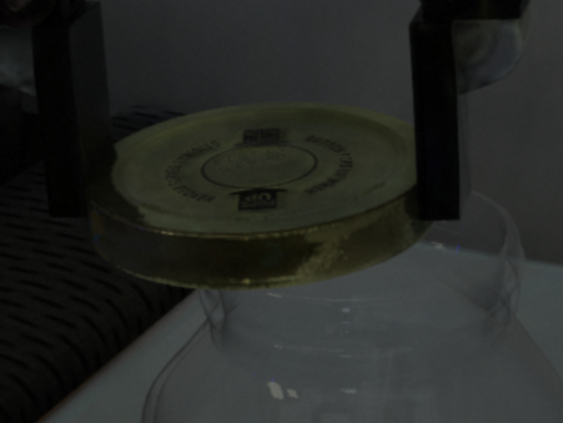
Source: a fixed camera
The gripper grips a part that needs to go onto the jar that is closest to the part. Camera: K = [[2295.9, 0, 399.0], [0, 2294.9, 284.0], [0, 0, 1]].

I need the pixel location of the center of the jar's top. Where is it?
(358, 229)
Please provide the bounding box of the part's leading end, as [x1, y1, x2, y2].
[89, 150, 439, 291]
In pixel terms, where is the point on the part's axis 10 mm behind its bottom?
(261, 166)
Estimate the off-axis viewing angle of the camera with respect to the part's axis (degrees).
67°
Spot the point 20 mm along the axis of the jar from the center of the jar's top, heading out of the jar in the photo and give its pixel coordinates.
(357, 130)
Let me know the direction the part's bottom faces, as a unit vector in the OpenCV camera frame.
[0.06, 0.90, 0.42]
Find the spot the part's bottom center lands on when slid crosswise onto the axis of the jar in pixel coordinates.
(358, 211)
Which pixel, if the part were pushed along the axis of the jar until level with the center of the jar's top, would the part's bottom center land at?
(266, 234)
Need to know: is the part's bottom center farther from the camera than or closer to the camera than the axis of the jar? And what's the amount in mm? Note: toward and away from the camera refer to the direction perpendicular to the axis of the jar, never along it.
Closer, 1 mm
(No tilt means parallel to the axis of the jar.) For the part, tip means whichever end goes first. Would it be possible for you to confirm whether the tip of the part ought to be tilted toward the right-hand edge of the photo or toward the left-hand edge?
It ought to be tilted toward the left-hand edge.
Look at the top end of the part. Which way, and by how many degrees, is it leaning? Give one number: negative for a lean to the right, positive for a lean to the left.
+3°
